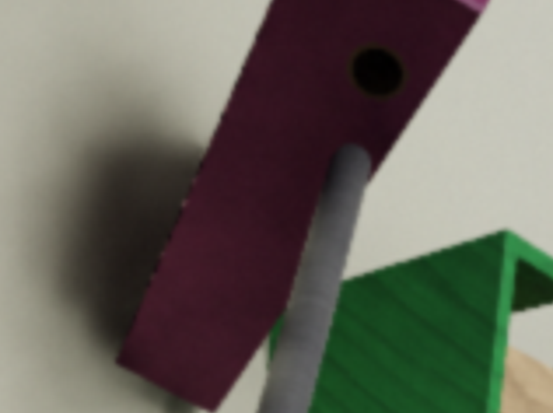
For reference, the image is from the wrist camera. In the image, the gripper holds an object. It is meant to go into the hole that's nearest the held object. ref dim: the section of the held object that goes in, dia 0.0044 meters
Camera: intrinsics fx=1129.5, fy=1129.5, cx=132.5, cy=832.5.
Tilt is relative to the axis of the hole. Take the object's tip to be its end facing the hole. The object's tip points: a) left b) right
a
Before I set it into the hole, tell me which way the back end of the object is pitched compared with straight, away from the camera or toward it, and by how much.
Toward the camera by 20°
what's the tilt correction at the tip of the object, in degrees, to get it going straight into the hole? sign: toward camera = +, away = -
+20°
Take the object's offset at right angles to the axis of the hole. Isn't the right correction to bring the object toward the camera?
Yes
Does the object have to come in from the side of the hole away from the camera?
Yes
